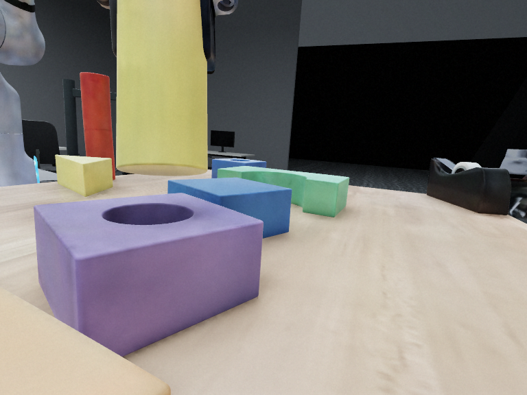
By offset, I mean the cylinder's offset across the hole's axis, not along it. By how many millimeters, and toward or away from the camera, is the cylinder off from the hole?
3.1 mm toward the camera.
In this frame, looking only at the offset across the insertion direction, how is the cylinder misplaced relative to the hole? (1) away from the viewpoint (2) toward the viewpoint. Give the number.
2
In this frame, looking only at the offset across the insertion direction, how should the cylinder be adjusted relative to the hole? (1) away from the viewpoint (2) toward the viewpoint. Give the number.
1
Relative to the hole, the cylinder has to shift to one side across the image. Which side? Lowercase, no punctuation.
left
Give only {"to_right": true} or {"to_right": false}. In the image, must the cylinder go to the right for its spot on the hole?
{"to_right": false}
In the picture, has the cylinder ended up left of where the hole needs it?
No
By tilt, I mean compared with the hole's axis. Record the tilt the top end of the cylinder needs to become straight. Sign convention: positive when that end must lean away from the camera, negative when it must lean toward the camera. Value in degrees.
-13.8°
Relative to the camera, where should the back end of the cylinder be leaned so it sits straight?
Toward the camera
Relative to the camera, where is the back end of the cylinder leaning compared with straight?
Away from the camera
